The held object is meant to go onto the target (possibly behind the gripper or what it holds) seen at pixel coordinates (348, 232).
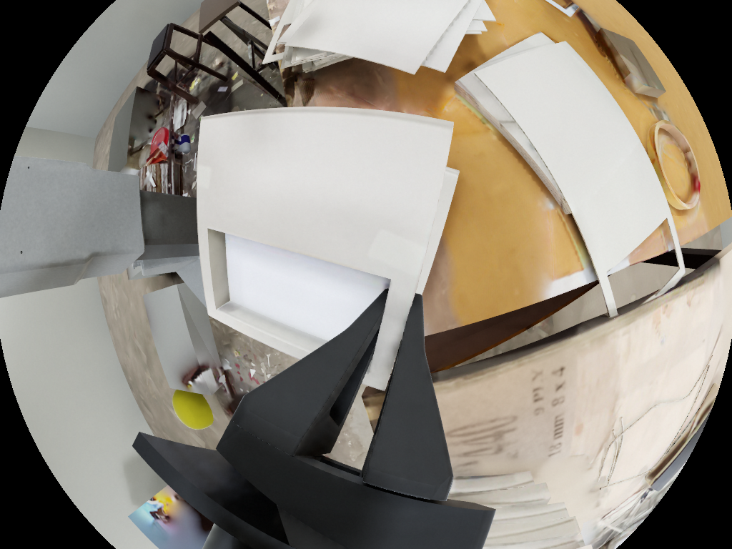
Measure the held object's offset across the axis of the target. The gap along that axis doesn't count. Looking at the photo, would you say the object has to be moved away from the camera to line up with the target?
No

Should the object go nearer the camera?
Yes

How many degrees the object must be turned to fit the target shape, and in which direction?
3.2° clockwise

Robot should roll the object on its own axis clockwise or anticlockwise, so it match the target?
clockwise

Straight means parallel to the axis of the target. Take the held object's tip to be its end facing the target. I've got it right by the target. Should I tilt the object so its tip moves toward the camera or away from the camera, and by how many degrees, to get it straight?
Tip away from the camera, 2.2°

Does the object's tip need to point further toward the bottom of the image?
Yes

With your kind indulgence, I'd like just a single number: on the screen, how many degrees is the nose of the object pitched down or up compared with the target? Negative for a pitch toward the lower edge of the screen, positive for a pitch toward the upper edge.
+15.4°

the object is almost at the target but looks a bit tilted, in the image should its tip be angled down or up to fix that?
its tip should be angled down.

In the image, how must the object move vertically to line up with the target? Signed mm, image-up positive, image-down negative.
+6 mm

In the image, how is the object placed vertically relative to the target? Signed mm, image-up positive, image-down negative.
-6 mm
